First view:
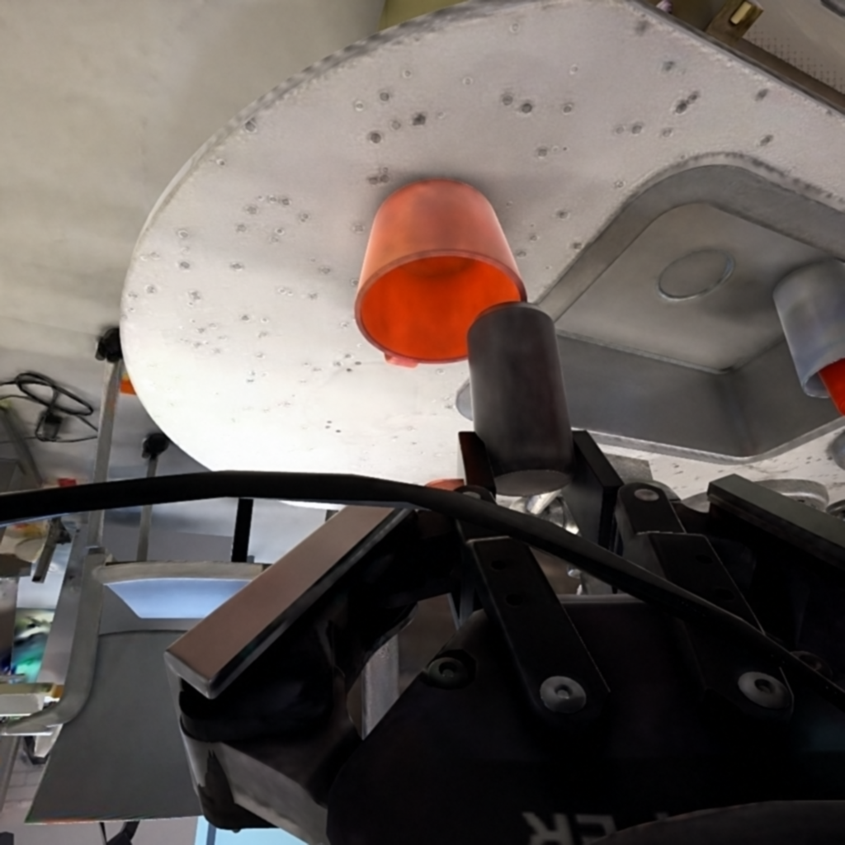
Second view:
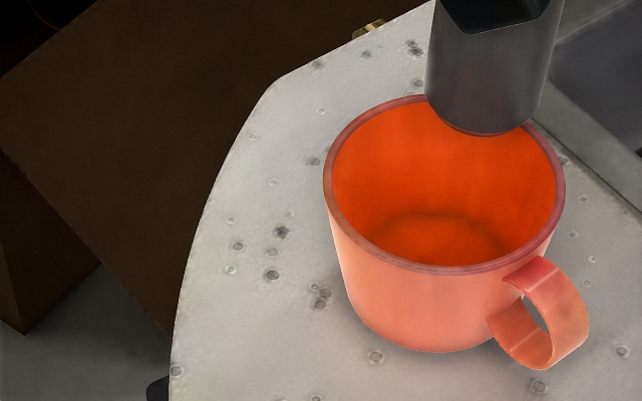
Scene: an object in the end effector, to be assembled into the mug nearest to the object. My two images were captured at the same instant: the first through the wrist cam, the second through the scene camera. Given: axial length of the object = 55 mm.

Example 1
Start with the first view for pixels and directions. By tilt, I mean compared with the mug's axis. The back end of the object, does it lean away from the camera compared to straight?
Yes
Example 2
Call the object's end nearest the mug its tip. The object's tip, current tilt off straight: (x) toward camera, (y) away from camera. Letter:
x
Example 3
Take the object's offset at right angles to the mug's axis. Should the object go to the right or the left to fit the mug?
It should go to the left.
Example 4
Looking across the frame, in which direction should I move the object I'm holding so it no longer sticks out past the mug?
To the left.
